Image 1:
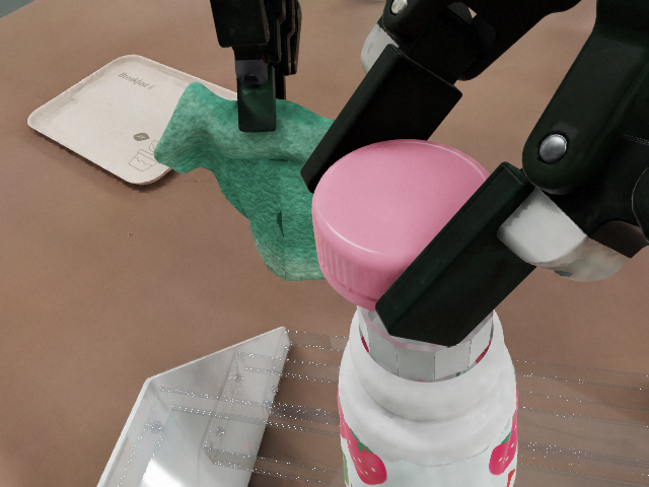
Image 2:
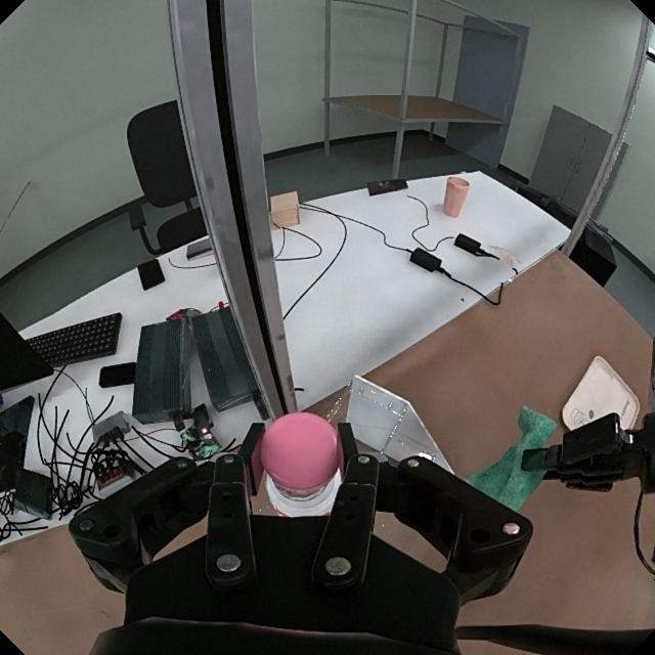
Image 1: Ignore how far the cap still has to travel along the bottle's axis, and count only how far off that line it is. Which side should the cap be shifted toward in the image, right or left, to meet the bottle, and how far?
Right, 4.6 mm
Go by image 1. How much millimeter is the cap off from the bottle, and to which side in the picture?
4.6 mm to the left
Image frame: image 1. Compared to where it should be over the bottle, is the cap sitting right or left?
left
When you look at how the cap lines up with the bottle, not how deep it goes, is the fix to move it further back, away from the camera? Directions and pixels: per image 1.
No
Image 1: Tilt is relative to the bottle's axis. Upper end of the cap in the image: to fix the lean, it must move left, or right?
left
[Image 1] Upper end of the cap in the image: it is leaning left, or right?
right
